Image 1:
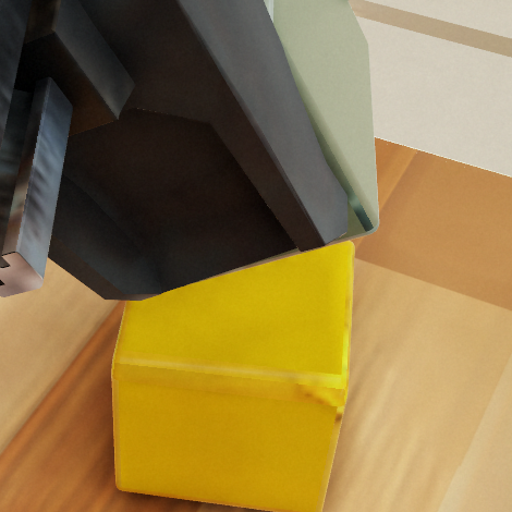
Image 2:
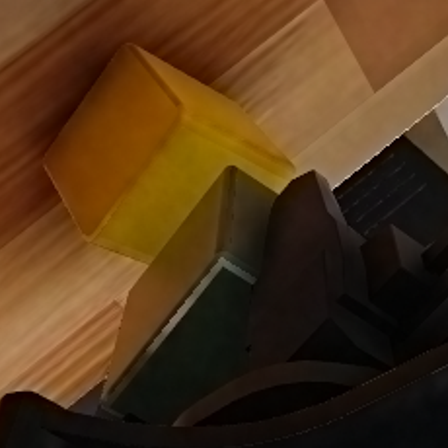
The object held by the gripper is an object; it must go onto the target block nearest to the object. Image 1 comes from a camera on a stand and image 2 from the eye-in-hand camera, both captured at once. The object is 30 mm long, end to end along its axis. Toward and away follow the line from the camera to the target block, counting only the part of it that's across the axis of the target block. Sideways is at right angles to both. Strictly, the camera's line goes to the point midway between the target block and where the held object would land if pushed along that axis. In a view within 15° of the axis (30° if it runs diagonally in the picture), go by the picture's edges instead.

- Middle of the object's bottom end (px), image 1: [255, 175]
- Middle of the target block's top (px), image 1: [239, 296]
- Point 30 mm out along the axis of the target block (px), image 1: [257, 104]
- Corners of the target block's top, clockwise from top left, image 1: [143, 215], [357, 235], [350, 390], [109, 362]
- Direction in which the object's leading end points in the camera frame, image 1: [0.53, 0.51, 0.68]
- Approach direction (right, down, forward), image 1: [0.05, 0.65, 0.76]
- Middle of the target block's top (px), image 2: [199, 208]
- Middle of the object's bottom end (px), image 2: [252, 274]
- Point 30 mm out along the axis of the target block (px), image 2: [277, 313]
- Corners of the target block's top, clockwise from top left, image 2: [184, 112], [301, 175], [213, 291], [87, 245]
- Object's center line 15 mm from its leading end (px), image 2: [250, 324]
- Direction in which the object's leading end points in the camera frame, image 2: [-0.06, -0.41, 0.91]
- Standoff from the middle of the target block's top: 20 mm
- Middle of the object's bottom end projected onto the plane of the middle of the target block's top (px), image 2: [203, 208]
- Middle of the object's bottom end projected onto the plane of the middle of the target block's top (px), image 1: [243, 295]

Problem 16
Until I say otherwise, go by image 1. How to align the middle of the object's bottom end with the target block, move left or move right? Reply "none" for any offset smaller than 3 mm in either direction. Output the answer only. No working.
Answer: none

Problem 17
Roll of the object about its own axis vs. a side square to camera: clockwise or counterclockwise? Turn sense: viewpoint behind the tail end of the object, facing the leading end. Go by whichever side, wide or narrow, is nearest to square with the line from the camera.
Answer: Clockwise

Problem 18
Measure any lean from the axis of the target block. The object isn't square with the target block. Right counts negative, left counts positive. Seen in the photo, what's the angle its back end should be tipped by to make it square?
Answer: -28°

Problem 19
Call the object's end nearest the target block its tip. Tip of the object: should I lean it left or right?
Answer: Left.

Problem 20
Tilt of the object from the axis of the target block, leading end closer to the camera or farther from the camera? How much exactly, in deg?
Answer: 8° farther

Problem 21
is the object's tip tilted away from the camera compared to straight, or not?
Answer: yes

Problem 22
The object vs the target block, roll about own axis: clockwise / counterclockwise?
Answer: Counterclockwise

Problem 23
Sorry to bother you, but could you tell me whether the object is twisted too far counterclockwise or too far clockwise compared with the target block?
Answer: Counterclockwise

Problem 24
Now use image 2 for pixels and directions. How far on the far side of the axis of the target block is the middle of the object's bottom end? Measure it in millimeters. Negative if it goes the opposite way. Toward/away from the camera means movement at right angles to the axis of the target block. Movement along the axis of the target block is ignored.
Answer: 0

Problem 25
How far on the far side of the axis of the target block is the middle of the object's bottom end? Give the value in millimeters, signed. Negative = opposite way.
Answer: 0
